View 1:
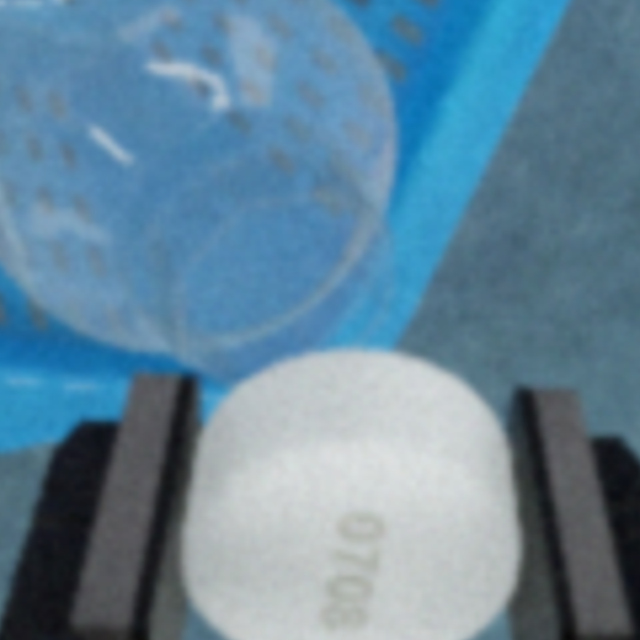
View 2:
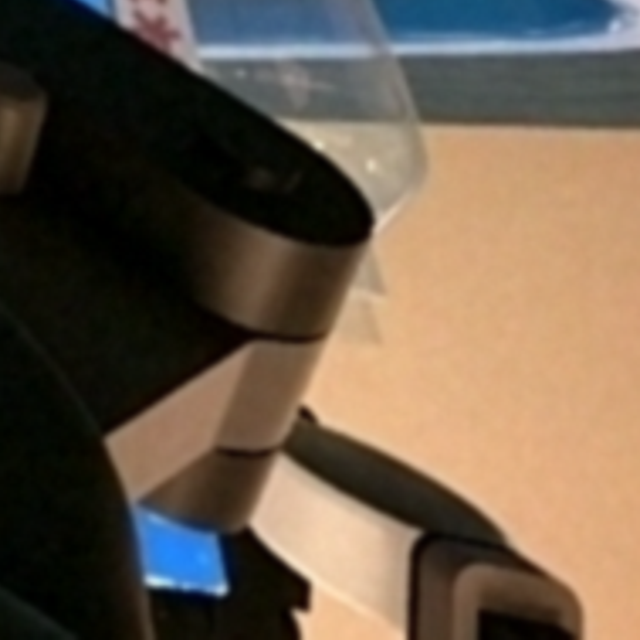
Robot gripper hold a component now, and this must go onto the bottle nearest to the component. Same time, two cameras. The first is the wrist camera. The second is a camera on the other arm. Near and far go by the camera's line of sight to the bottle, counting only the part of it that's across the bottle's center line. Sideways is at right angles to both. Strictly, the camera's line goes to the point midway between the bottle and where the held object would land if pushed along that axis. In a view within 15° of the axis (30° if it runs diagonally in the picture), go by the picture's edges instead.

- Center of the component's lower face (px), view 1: (354,464)
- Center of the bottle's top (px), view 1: (289,296)
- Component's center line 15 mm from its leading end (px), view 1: (352,562)
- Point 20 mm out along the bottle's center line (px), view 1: (355,391)
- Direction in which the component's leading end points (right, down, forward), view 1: [-0.07, -0.60, 0.80]
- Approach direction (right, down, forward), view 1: [-0.47, -0.54, 0.70]
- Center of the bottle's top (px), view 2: (282,328)
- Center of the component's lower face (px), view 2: (374,476)
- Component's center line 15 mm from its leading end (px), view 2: (370,566)
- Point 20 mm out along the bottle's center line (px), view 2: (317,460)
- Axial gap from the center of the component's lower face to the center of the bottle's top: 20.4 mm
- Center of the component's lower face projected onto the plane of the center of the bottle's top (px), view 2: (335,341)
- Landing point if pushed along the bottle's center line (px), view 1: (289,365)
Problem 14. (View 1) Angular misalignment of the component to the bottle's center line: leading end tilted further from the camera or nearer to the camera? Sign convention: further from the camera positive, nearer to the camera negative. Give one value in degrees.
10
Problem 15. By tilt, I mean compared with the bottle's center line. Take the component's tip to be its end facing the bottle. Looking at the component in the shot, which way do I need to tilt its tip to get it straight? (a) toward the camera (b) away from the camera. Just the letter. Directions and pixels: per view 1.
a
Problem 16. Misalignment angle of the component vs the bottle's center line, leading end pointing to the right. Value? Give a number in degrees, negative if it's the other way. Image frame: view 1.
22
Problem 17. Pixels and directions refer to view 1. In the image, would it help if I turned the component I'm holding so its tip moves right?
No
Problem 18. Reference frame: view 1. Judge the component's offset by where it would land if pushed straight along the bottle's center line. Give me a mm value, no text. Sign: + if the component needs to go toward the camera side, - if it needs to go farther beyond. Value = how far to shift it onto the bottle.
9.5
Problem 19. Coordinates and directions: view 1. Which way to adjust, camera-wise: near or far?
Near.
